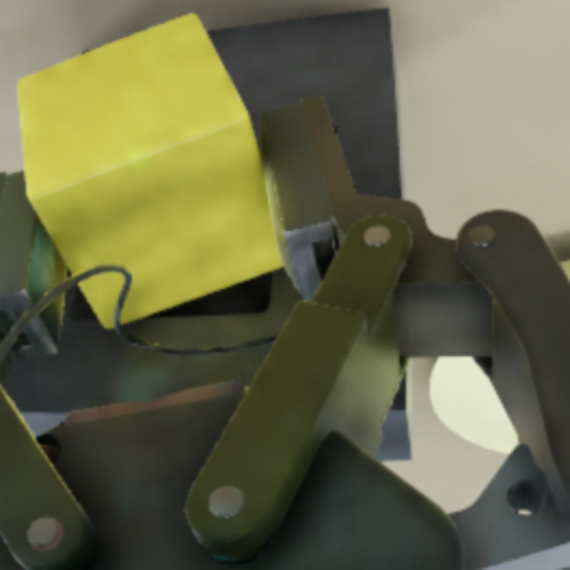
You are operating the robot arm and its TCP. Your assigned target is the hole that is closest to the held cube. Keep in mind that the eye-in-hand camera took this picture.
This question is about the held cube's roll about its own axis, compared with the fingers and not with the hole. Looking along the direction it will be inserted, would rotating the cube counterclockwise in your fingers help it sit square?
No

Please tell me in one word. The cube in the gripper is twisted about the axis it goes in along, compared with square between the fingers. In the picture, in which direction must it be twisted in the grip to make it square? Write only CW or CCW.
CW

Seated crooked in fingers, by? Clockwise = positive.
-10°

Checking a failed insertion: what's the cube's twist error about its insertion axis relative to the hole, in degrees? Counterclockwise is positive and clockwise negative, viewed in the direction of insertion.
22°

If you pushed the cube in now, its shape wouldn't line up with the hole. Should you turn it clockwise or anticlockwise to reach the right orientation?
Turn it clockwise.

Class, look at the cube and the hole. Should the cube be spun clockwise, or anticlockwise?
clockwise
